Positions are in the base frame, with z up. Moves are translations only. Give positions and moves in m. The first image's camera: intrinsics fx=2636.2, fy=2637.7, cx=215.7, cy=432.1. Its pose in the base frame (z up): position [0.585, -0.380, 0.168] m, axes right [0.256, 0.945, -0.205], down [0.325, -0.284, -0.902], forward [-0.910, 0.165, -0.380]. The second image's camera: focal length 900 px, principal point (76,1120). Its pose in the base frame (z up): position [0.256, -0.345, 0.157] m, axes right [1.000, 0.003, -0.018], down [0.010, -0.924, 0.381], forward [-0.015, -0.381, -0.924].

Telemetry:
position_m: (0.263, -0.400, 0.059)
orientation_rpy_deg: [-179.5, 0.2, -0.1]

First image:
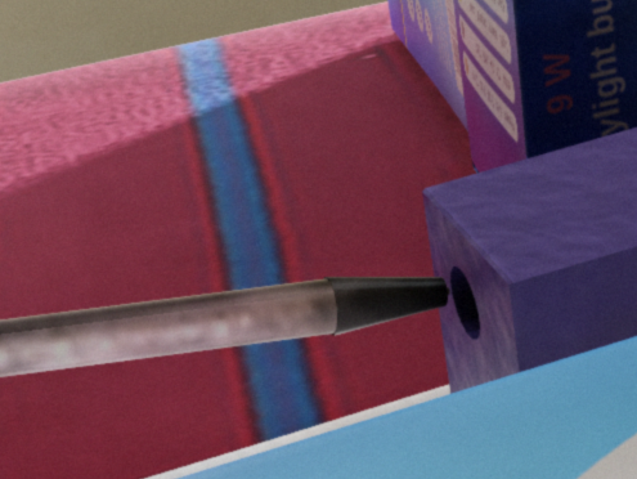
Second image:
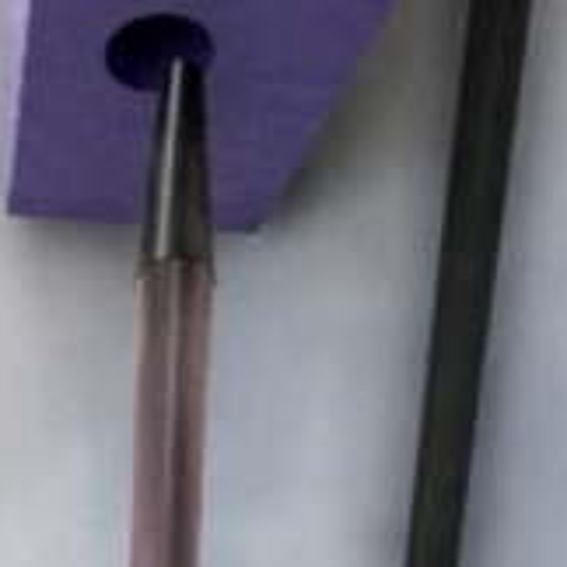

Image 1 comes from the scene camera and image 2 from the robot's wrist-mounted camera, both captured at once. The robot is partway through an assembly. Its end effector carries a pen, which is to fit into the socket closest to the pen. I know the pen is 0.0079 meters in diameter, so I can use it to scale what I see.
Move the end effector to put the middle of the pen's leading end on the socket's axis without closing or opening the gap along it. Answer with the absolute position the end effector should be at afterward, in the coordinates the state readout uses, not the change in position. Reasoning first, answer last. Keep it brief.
Now at (0.263, -0.400, 0.059)
Move by (-0.002, 0.000, -0.003)
x: 0.263 - 0.002 = 0.261
y: -0.400 + 0.000 = -0.400
z: 0.059 - 0.003 = 0.056
Answer: (0.261, -0.400, 0.056)
